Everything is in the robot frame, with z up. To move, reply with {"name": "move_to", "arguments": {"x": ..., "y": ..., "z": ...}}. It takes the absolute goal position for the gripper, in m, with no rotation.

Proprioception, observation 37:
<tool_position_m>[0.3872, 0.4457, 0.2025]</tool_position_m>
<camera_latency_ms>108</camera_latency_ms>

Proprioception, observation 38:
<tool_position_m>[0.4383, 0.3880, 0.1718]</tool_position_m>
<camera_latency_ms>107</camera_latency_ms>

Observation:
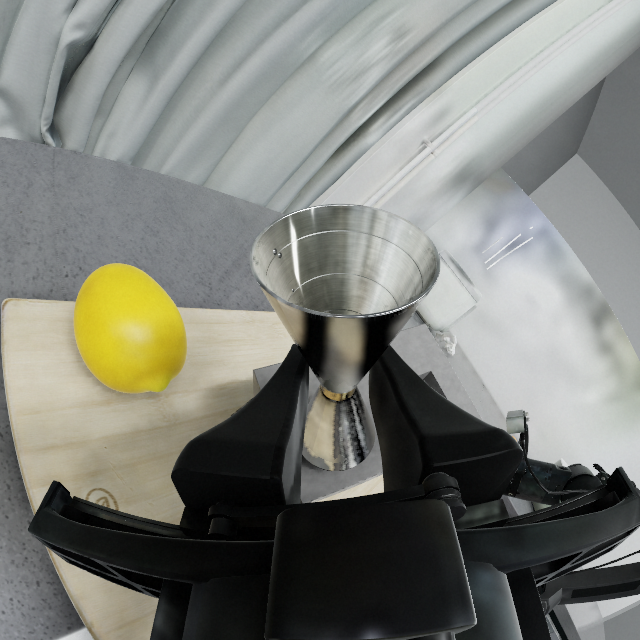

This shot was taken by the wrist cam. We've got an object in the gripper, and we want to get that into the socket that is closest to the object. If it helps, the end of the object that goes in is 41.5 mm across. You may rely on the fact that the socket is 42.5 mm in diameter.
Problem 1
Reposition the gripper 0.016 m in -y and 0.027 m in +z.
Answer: {"name": "move_to", "arguments": {"x": 0.4383, "y": 0.3720, "z": 0.1988}}

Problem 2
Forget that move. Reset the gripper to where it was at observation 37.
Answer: {"name": "move_to", "arguments": {"x": 0.3872, "y": 0.4457, "z": 0.2025}}
